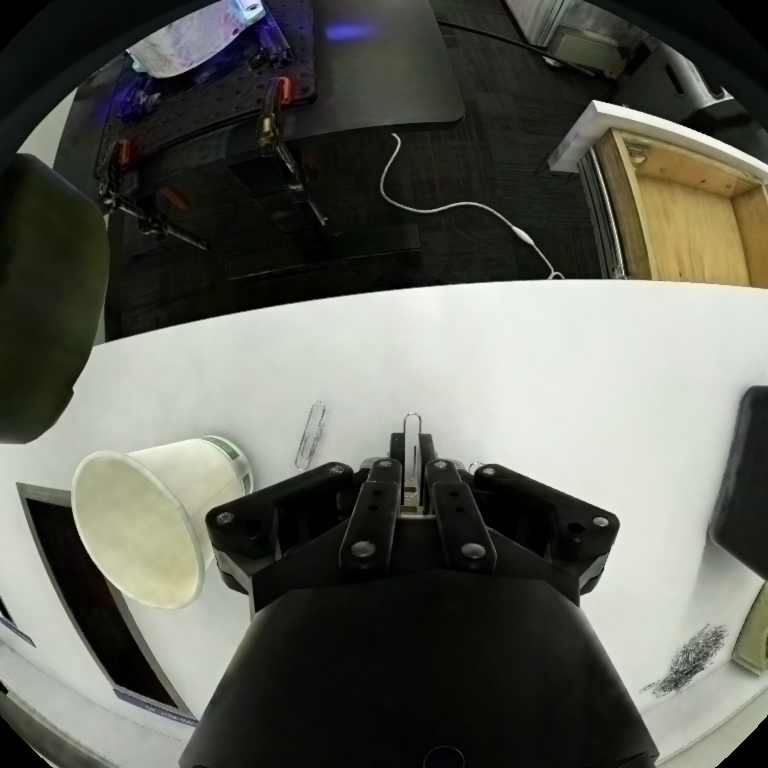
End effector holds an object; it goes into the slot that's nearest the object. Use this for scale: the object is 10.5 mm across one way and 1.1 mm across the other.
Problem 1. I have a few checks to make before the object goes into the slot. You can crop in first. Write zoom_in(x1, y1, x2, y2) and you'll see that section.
zoom_in(360, 430, 460, 530)
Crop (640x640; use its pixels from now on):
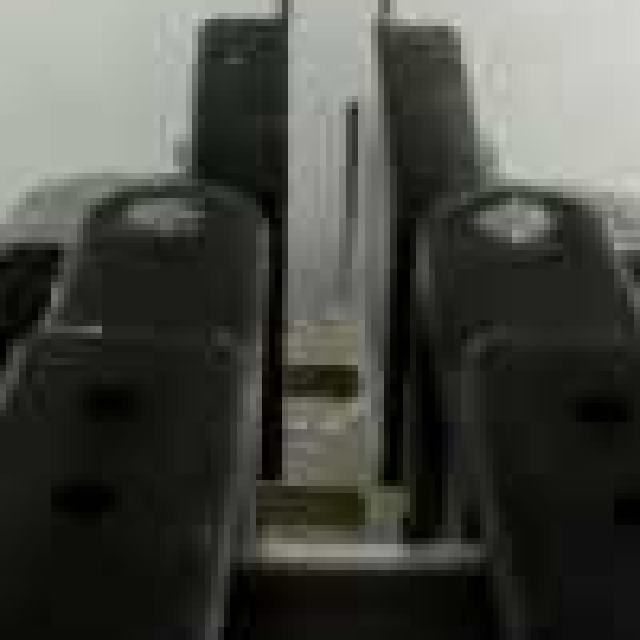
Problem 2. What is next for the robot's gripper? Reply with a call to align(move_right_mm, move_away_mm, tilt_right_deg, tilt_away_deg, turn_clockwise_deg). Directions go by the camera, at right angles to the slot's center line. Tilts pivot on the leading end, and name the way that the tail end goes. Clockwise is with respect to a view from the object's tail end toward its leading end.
align(-2.2, -0.7, 4, -6, 10)
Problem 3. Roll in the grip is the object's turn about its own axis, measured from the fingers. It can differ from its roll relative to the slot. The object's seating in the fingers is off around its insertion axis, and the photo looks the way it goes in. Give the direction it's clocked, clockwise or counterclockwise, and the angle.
counterclockwise, 11°
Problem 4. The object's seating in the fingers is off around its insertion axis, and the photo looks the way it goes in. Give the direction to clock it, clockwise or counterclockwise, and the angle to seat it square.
clockwise, 11°
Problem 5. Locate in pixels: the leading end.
[316, 438]
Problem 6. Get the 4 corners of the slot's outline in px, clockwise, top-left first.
[195, 479], [369, 489], [371, 530], [193, 520]
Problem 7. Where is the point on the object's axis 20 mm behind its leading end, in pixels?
[322, 228]
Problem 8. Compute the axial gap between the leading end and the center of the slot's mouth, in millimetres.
7.2
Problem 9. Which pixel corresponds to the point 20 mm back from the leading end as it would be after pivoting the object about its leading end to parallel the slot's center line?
[338, 243]
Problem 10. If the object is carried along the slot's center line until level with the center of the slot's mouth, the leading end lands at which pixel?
[309, 502]
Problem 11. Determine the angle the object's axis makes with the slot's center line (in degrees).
8
